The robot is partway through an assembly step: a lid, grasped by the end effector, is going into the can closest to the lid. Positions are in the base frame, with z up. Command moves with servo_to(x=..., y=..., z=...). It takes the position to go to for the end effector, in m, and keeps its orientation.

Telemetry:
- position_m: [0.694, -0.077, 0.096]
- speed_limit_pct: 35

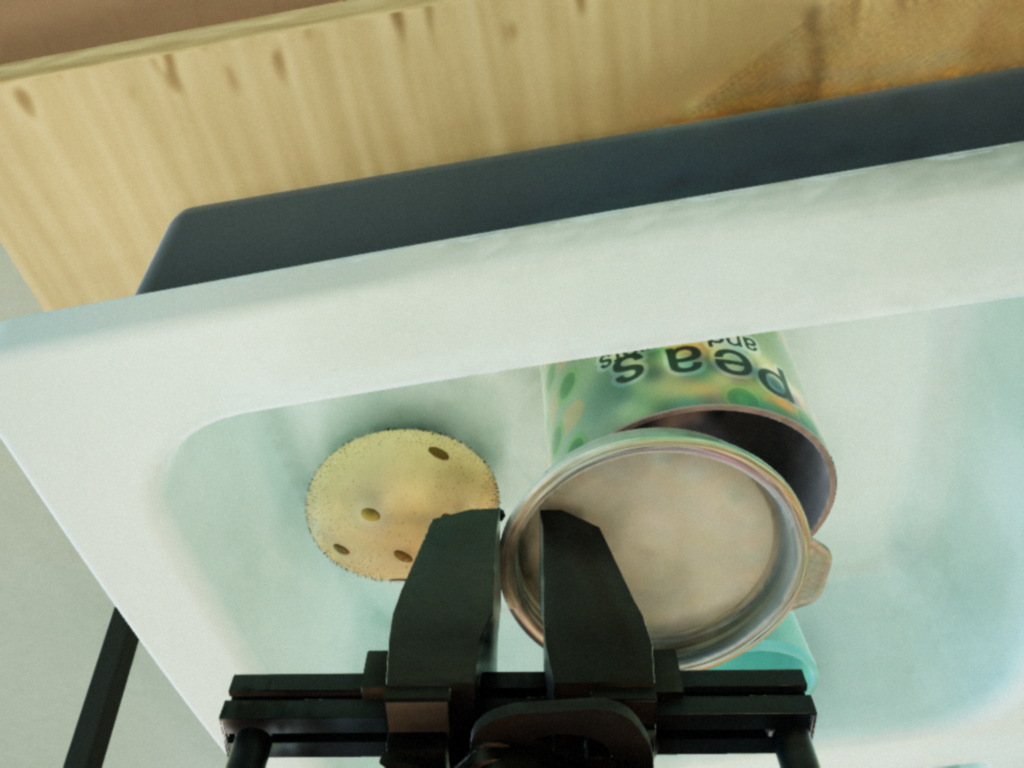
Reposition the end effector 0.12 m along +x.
servo_to(x=0.814, y=-0.077, z=0.096)
